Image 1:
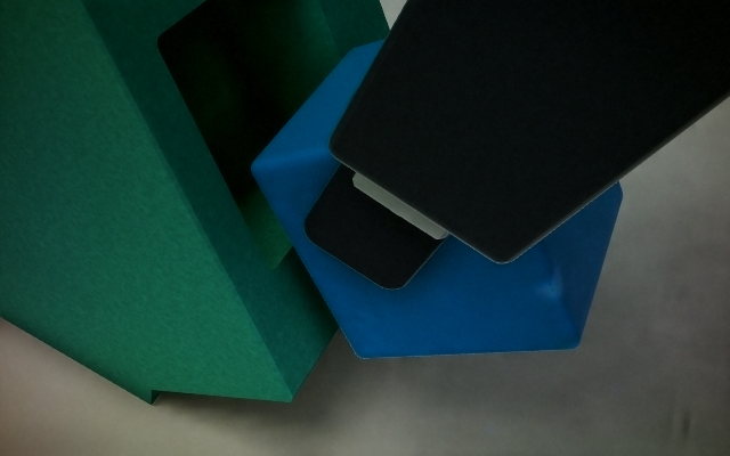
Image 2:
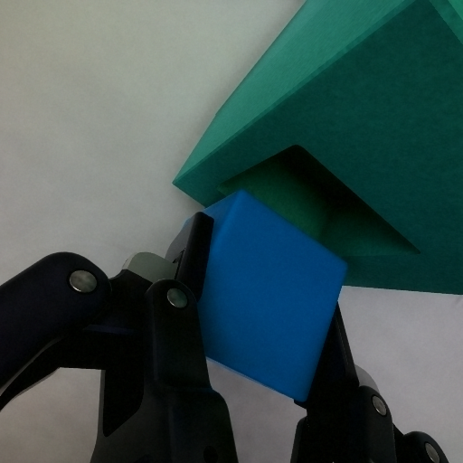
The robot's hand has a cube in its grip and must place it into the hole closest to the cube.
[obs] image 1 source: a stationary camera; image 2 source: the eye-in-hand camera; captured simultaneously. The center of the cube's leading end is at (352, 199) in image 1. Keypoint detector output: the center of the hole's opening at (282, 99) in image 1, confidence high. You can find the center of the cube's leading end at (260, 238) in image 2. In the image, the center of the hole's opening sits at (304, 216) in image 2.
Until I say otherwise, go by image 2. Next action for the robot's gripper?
Swing the cube's back end 4° to the left and 3° away from the viewer, pivoting on its leading end. Shift the cube 10.7 mm to the right and 24.6 mm toward the viewer. Then slide it straight in.
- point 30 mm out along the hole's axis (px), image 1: (410, 80)
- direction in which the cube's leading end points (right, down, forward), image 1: [-0.83, 0.12, 0.55]
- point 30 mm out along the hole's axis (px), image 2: (266, 297)
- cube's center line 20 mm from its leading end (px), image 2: (241, 282)
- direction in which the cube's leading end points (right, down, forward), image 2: [0.40, -0.84, 0.37]
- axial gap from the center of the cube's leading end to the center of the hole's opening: 5.2 mm
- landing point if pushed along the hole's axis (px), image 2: (266, 227)
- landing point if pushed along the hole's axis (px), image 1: (332, 200)
